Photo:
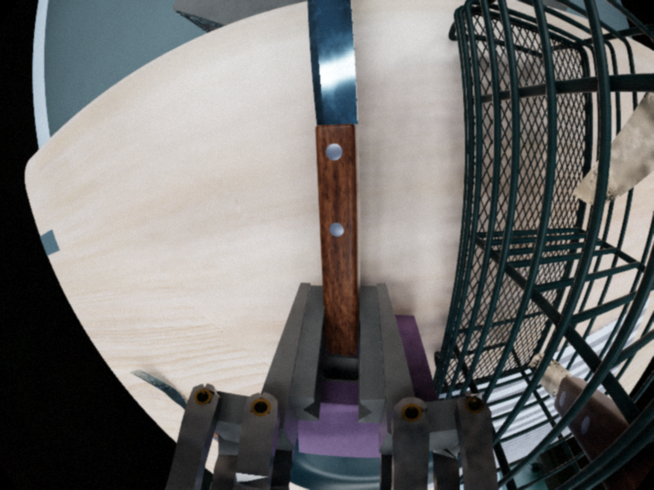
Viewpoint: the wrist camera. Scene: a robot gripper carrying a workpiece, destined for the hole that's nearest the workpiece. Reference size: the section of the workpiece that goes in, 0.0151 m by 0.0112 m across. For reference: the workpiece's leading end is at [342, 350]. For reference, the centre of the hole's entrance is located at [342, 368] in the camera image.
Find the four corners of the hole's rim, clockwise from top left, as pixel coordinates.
[323, 355], [361, 358], [362, 381], [320, 377]
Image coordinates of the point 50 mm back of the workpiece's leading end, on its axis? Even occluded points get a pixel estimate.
[341, 256]
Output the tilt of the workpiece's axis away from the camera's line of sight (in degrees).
46°
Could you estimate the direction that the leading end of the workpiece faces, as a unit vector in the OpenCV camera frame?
[0.04, 0.93, 0.37]
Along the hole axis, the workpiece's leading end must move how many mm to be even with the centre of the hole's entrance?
1 mm
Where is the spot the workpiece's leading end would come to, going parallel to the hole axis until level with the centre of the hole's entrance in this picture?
[342, 352]
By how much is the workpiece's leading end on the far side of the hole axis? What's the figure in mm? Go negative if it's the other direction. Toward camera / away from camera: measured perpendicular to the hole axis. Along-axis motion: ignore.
11
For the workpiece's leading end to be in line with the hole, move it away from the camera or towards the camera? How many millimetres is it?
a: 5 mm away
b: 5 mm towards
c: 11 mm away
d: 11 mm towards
d
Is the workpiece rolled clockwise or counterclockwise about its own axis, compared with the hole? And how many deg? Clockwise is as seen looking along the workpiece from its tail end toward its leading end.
Clockwise, 11°
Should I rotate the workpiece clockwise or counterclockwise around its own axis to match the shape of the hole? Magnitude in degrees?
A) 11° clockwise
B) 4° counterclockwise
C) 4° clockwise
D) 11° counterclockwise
D
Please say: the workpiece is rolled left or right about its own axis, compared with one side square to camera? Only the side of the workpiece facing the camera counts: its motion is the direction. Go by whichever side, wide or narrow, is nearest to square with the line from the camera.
Left
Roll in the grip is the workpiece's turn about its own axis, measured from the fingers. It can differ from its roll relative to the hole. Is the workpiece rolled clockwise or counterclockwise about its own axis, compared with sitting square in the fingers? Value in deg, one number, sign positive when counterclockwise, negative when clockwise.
-11
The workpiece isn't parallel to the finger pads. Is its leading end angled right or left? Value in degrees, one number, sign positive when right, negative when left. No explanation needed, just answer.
0
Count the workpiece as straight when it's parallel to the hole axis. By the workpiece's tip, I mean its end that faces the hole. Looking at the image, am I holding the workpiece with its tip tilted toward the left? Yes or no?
No
